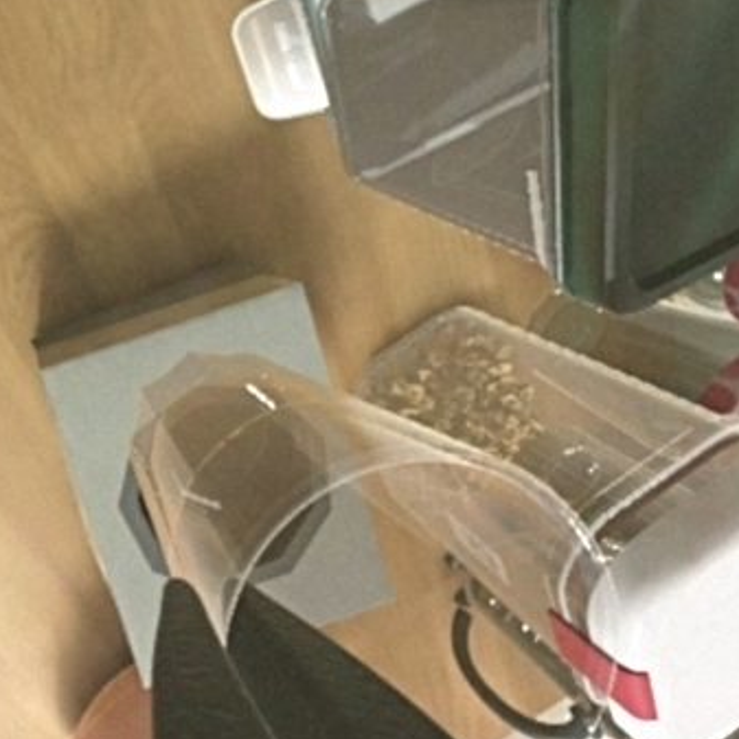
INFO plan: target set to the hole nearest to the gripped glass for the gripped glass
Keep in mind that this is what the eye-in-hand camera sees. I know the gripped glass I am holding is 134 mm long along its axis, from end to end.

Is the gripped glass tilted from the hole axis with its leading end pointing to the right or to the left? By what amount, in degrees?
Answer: 0°

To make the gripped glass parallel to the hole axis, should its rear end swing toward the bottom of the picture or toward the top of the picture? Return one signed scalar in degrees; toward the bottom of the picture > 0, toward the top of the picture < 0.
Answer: -1

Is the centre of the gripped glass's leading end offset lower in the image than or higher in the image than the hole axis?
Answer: Higher

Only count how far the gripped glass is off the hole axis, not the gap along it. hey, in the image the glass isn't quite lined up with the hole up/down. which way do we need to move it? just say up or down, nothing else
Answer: down

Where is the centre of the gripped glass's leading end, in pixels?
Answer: (212, 431)

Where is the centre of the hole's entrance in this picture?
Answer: (226, 489)

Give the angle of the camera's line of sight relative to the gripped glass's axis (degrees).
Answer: 25°

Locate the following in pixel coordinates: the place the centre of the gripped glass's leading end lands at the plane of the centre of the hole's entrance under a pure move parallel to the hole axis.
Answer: (206, 425)
